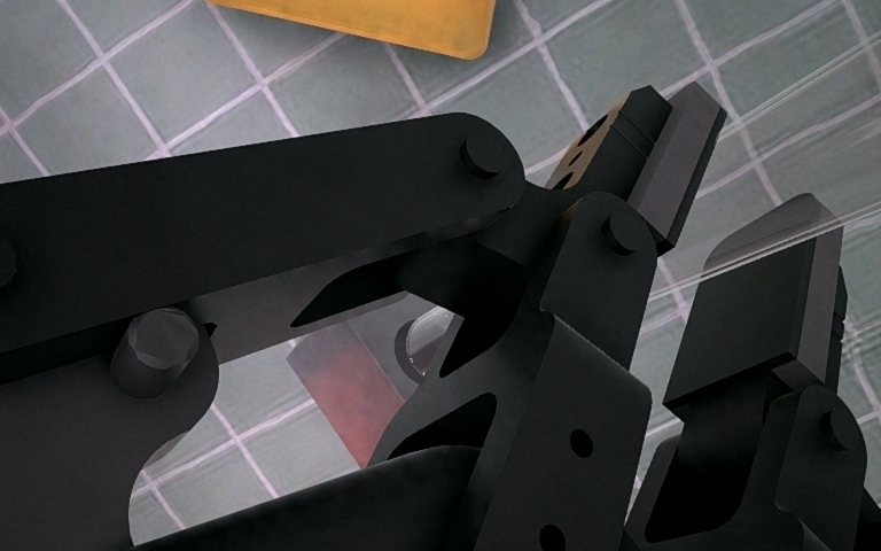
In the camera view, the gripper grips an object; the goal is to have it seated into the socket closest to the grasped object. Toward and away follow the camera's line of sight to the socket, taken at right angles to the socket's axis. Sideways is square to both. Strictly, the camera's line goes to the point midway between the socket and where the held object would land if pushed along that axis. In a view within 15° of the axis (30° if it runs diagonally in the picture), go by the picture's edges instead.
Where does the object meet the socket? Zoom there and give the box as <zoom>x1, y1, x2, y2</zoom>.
<zoom>360, 280, 510, 430</zoom>
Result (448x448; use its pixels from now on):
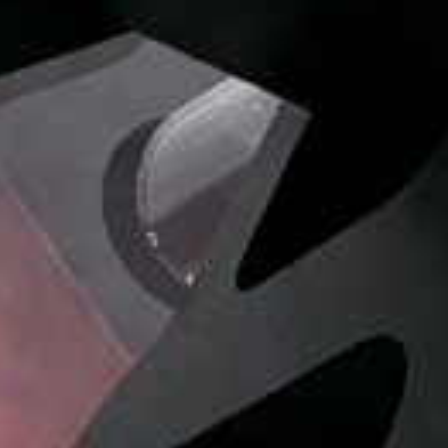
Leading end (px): (232, 198)
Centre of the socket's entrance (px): (198, 215)
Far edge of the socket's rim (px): (266, 164)
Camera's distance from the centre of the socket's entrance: 22.1 cm
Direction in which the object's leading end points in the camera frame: [-0.39, 0.28, 0.88]
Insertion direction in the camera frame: [-0.49, 0.44, 0.76]
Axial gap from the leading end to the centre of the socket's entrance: 4.1 mm
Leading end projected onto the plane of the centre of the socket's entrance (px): (212, 213)

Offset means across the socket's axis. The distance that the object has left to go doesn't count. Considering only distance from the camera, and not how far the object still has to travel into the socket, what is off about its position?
It is too far from the camera

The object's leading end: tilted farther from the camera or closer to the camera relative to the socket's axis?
Farther

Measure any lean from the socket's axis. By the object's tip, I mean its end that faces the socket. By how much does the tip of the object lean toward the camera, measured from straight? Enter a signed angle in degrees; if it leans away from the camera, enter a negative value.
-12°
